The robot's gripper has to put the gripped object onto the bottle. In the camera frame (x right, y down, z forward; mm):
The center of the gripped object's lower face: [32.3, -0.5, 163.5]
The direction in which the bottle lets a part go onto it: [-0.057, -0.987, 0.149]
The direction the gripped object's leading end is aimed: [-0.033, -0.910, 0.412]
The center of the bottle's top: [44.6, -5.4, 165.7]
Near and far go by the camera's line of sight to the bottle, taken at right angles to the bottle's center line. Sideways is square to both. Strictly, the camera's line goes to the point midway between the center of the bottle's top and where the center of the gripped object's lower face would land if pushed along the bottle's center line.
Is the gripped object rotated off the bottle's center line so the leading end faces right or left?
left

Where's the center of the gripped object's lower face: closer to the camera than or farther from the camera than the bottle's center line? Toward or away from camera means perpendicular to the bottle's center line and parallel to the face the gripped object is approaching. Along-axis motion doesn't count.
closer

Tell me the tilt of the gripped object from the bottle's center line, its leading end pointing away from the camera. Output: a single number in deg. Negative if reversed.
16

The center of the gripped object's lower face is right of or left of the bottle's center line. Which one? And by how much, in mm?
left, 11.8 mm
